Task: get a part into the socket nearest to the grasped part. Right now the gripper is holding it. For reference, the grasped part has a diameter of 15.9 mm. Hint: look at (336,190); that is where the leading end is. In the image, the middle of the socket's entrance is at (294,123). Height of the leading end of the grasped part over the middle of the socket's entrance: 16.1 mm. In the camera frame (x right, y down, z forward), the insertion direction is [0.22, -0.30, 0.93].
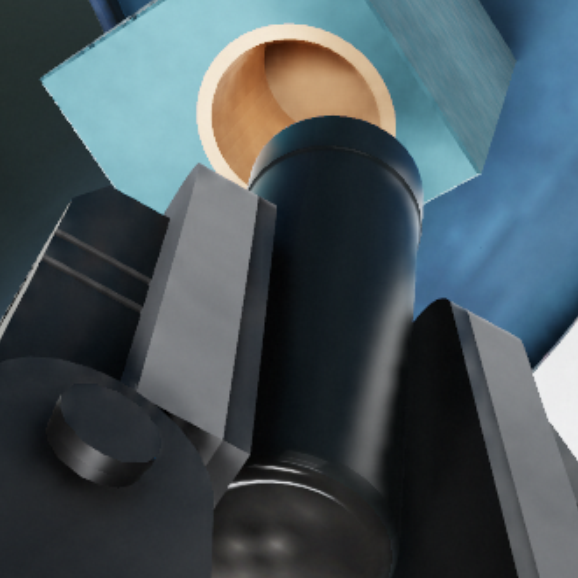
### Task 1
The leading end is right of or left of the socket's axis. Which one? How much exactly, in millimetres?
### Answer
8 mm right
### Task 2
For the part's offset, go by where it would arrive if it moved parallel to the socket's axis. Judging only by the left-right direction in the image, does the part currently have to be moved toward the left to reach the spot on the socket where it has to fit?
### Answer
Yes
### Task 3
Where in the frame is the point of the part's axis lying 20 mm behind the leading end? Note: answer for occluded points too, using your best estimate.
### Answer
(316,320)
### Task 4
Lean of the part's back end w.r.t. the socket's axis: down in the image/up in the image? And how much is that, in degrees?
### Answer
8 deg down
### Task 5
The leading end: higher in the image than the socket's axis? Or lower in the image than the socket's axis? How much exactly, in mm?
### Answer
0 mm
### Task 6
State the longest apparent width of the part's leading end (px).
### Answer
173
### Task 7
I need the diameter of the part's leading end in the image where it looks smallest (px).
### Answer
148
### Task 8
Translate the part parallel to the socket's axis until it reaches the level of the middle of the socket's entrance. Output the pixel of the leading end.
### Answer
(369,133)
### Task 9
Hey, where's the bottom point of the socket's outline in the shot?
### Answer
(295,204)
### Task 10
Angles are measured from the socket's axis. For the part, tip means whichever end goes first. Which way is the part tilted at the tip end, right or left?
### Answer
Left
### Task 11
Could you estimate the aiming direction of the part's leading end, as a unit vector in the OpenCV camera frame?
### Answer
[0.09, -0.45, 0.89]
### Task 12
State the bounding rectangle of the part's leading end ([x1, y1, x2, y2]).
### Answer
[250, 114, 422, 263]
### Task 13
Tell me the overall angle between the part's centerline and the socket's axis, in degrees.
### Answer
11
